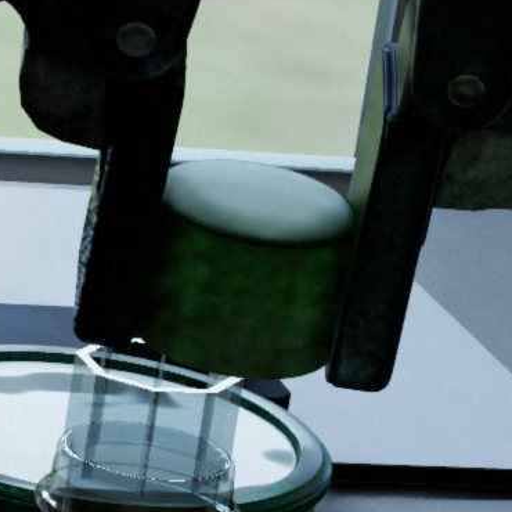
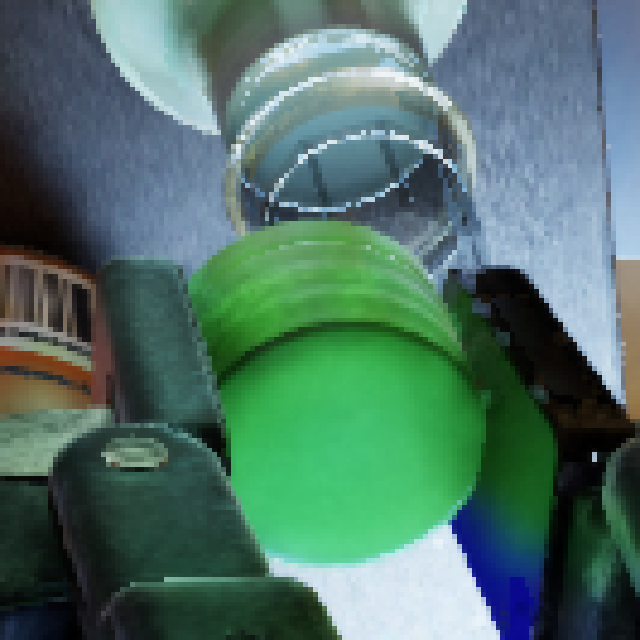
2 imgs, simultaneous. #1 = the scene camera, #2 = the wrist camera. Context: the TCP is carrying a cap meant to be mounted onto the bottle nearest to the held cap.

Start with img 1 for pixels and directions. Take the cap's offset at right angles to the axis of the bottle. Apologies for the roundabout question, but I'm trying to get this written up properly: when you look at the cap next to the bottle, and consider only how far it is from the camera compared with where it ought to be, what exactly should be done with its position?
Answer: Move it closer to the camera
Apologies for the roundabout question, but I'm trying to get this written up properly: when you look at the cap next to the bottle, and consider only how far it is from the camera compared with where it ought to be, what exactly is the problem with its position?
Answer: It's too far from the camera
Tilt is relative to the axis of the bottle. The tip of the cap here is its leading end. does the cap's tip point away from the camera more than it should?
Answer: yes
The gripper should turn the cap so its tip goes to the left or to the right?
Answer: So the tip goes to the right.
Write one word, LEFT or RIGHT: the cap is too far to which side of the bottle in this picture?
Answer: RIGHT
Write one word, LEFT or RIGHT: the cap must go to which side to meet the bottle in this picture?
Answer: LEFT
